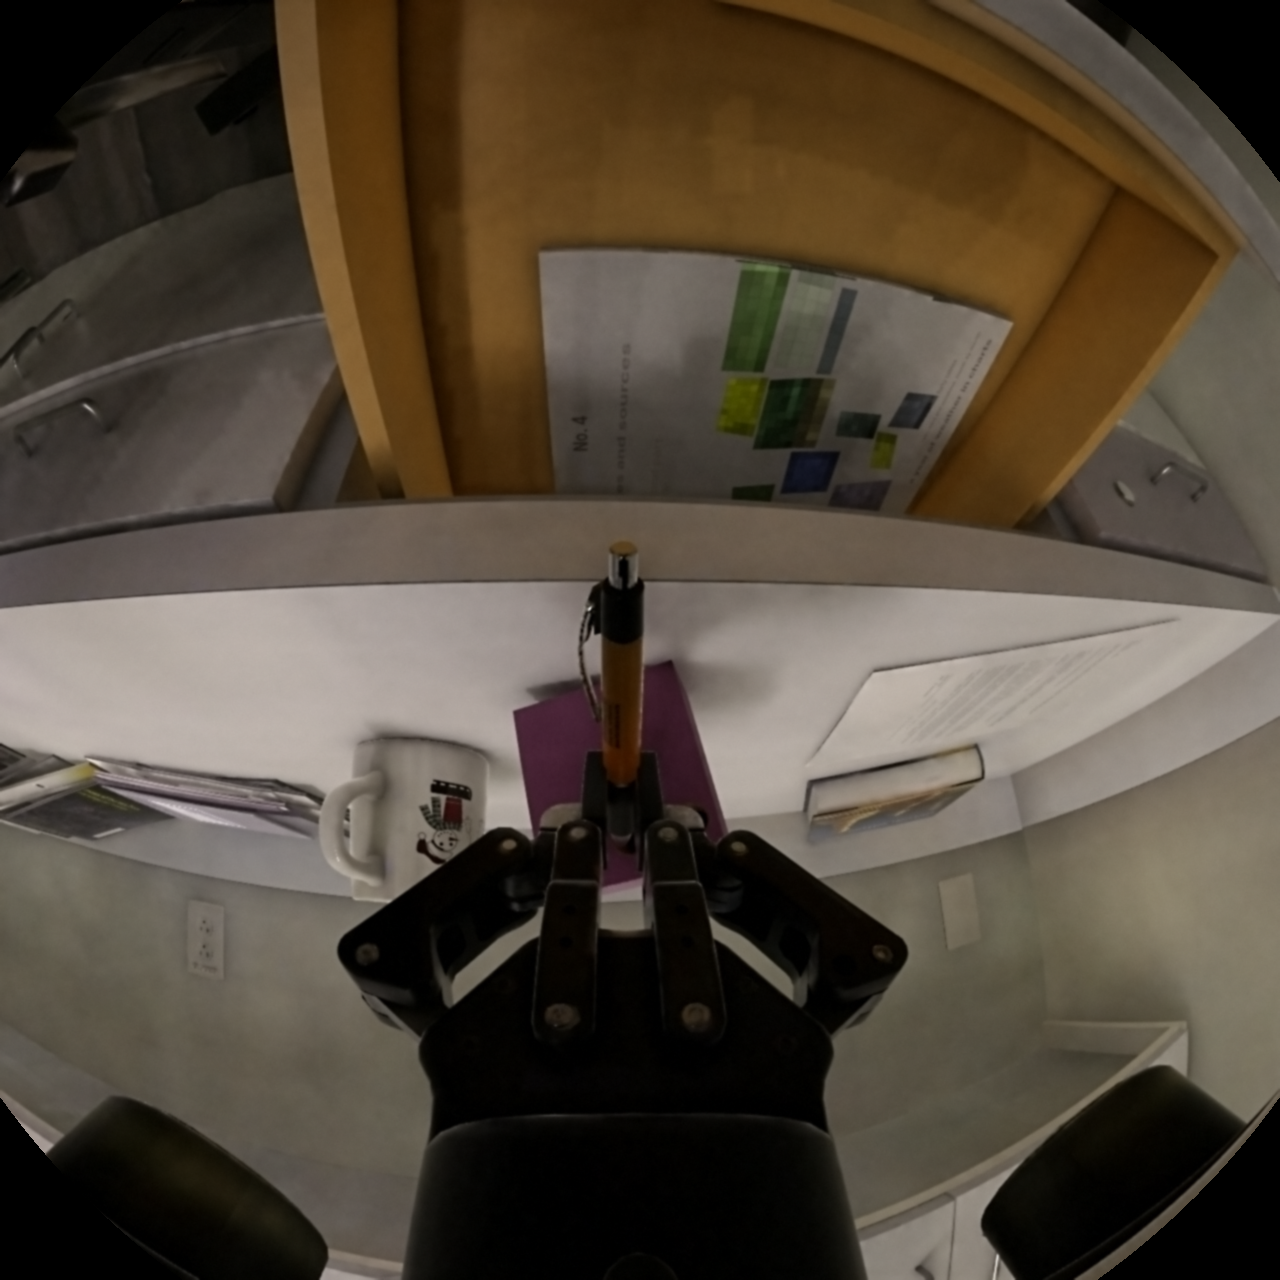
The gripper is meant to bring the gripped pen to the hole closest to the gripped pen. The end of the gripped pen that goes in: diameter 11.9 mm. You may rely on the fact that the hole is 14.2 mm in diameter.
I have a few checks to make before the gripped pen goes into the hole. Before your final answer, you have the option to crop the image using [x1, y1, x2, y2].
[560, 780, 680, 900]
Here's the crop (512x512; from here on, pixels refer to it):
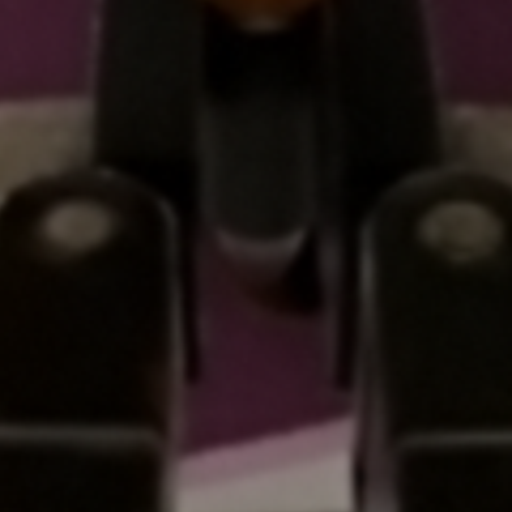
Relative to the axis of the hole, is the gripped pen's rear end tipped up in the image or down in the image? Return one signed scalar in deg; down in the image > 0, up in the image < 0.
-25
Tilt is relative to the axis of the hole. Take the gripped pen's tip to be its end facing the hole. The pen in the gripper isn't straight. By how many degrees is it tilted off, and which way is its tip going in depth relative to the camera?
6°, tip away from the camera
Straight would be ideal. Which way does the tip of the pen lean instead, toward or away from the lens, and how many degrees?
Away from the lens, 6°
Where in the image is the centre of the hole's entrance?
[295, 244]
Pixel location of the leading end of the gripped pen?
[260, 270]
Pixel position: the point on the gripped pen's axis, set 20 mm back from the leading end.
[261, 170]
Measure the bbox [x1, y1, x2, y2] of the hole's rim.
[225, 174, 366, 315]
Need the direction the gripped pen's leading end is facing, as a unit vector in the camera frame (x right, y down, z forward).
[-0.03, 0.75, 0.66]
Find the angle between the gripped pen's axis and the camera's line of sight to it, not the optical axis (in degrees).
27°
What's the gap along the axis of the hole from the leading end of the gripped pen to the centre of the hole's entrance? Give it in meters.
0.0041 m
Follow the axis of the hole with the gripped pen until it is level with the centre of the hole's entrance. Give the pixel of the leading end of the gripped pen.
[271, 274]
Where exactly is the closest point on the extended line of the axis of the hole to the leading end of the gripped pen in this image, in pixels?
[284, 240]
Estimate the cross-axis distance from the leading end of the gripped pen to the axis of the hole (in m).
0.0037 m
